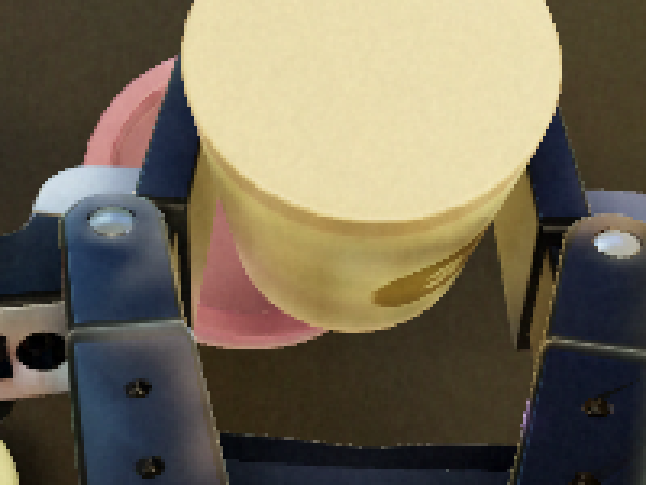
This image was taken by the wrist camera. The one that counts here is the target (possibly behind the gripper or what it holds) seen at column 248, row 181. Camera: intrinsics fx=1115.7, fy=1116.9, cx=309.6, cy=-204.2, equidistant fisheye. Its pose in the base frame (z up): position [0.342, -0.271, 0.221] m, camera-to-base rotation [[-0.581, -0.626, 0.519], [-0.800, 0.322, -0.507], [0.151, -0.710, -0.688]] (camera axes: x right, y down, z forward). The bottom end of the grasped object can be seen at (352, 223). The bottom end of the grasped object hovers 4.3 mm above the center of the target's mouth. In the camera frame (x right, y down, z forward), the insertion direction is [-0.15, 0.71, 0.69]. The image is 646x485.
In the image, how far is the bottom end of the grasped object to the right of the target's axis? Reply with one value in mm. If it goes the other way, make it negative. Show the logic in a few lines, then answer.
Leading end at (352, 223), target at (248, 181)
Gap along the axis ≈ 4.3 mm
Pushed straight in, it lands at (347, 233)
Its miss has a component of 110.9 px right
Scale that way ≈ 6.15 px/mm
Offset = 110.9 / 6.15 = 18.0 mm
Answer: 18.0
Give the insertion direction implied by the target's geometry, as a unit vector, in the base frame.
[0.00, 0.00, -1.00]
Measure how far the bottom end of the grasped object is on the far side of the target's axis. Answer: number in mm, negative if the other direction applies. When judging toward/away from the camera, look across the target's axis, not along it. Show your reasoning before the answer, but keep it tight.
Leading end at (352, 223), target at (248, 181)
Gap along the axis ≈ 4.3 mm
Pushed straight in, it lands at (347, 233)
Its miss has a component of 17.8 px to the near side
Scale that way ≈ 5.43 px/mm
Offset = 17.8 / 5.43 = 3.3 mm
Answer: -3.3
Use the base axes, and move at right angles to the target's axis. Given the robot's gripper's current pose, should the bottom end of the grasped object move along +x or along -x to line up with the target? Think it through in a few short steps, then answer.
Move right ≈ -18.0 mm, along [-0.80, -0.61, 0.00]
Move to the far side ≈ 3.3 mm, along [0.61, -0.80, 0.00]
x: -18.0 × -0.8 + 3.3 × 0.61 = 16.4 mm
Answer: +x
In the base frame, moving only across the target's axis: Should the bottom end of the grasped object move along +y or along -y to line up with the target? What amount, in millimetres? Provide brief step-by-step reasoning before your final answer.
Move right ≈ -18.0 mm, along [-0.80, -0.61, 0.00]
Move to the far side ≈ 3.3 mm, along [0.61, -0.80, 0.00]
y: -18.0 × -0.61 + 3.3 × -0.8 = 8.3 mm
Answer: +y, 8.3 mm
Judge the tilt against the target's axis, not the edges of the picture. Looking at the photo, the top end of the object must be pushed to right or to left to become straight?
right
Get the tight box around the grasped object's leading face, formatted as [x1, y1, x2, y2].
[233, 122, 469, 332]
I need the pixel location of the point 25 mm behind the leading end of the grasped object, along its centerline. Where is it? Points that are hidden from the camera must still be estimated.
(360, 151)
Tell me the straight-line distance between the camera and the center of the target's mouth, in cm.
18.6 cm
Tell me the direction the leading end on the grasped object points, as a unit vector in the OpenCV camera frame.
[-0.02, 0.72, 0.70]
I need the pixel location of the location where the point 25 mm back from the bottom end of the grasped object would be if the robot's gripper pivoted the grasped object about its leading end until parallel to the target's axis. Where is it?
(384, 152)
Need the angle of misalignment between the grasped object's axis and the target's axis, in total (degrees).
8°
